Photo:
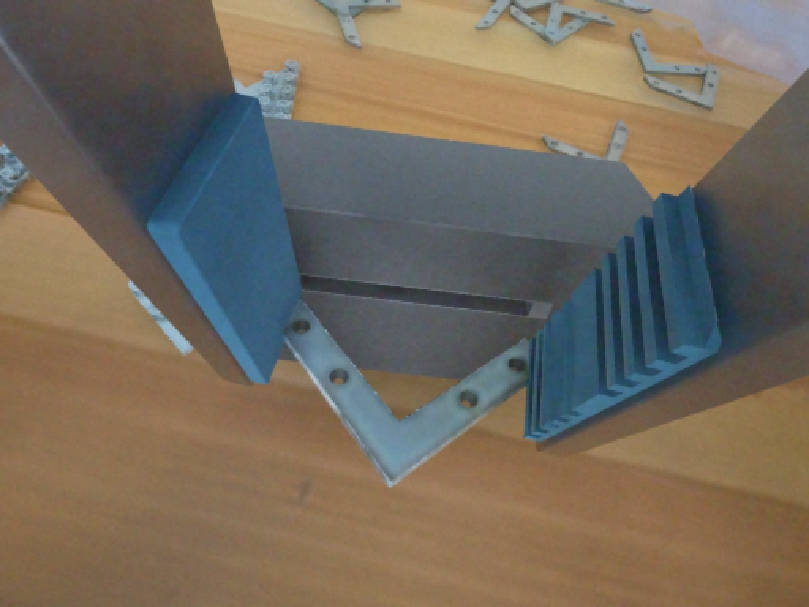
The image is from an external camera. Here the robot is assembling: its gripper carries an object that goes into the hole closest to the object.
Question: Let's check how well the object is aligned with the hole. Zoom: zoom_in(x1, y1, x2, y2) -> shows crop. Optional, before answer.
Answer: zoom_in(160, 90, 650, 580)
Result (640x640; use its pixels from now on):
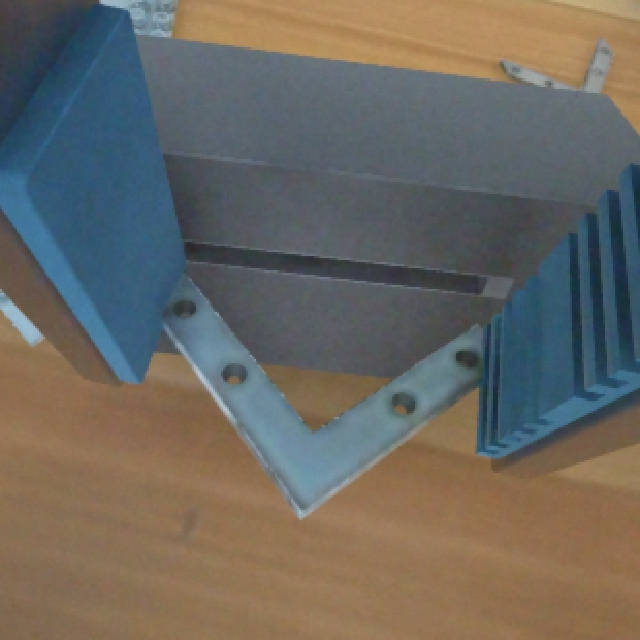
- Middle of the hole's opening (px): [334, 268]
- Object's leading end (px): [330, 301]
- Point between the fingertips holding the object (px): [321, 356]
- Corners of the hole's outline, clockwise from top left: [179, 240], [489, 276], [481, 295], [180, 260]
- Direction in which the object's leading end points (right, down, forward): [0.11, -0.71, 0.70]
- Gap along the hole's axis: 7.9 mm
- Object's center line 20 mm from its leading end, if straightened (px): [325, 403]
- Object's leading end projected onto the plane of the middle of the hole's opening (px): [332, 269]
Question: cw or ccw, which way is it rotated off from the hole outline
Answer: cw
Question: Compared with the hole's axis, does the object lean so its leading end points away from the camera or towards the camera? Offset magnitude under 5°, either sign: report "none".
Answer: none
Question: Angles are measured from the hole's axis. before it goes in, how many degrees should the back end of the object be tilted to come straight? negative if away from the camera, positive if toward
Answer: +3°
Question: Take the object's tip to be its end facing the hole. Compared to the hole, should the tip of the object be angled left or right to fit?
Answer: Left.
